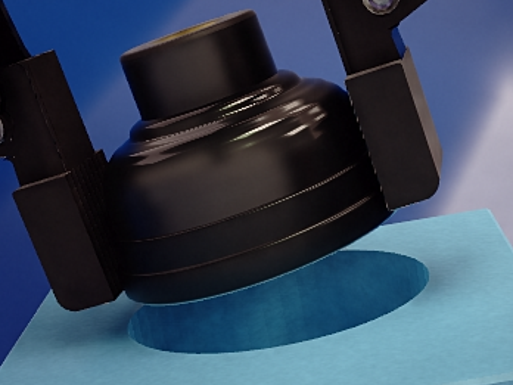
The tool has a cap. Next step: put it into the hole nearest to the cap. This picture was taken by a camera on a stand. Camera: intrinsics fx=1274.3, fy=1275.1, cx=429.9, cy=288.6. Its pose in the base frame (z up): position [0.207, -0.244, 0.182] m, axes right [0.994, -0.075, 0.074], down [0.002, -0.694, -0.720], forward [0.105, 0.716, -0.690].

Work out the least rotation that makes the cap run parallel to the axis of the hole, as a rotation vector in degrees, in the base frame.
[1, 9, -4]

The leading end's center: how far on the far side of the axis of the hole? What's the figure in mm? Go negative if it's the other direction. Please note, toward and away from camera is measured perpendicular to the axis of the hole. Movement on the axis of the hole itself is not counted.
0

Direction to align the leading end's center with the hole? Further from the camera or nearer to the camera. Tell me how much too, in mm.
0 mm

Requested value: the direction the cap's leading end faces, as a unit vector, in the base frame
[0.34, -0.44, -0.83]

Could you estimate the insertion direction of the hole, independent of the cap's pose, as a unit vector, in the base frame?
[0.18, -0.45, -0.87]

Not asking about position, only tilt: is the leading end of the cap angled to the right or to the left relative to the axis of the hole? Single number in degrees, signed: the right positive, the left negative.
10

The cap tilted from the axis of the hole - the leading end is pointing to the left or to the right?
right

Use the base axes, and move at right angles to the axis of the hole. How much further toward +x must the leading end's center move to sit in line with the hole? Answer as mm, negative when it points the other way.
0

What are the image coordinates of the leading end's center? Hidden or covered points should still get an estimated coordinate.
x=267, y=244

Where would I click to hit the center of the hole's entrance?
x=279, y=296

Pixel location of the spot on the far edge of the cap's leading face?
x=262, y=215

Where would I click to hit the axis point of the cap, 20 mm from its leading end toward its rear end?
x=216, y=110

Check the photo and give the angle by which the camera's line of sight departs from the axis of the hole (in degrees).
73

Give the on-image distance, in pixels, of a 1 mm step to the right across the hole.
7.0

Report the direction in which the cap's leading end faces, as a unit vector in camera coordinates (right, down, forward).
[0.31, 0.90, 0.29]

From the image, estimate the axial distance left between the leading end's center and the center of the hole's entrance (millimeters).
8

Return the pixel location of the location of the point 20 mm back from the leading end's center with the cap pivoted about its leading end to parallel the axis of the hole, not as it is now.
x=240, y=104

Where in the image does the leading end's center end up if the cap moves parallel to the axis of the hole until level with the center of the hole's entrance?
x=277, y=296

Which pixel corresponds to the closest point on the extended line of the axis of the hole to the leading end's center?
x=269, y=244
